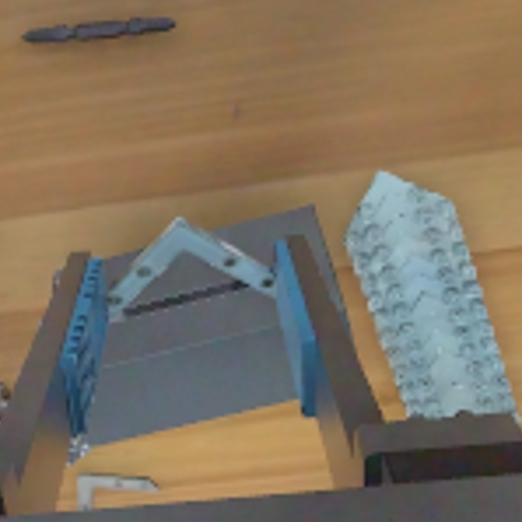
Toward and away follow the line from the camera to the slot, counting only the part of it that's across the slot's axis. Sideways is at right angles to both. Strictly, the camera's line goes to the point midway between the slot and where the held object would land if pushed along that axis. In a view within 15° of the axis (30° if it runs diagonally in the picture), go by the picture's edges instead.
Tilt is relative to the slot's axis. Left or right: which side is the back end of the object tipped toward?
Right
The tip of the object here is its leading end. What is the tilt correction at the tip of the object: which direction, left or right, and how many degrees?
Right, 10°
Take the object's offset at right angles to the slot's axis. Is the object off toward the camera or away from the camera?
toward the camera
